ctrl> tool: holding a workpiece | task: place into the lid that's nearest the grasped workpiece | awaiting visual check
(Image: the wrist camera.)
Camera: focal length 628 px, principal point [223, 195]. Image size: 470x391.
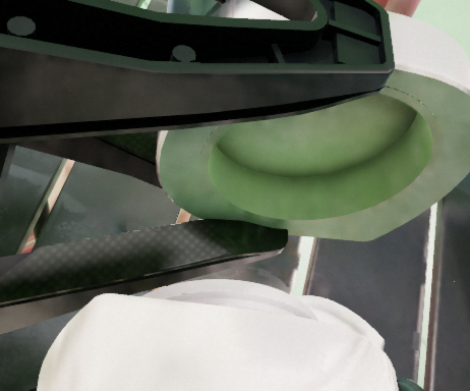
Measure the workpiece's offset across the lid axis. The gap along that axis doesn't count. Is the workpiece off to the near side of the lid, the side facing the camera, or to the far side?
far
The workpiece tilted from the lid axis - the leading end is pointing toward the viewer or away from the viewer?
away
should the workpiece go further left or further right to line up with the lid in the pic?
further right
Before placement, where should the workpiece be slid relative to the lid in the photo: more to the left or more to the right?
It should be slid more to the right.
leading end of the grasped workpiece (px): [215, 342]
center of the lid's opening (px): [319, 165]
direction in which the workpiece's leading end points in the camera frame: [-0.02, -0.72, 0.69]
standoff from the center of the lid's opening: 25.4 mm
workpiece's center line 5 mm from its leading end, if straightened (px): [216, 371]
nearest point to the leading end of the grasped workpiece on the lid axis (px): [338, 304]
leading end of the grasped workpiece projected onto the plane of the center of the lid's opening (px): [211, 213]
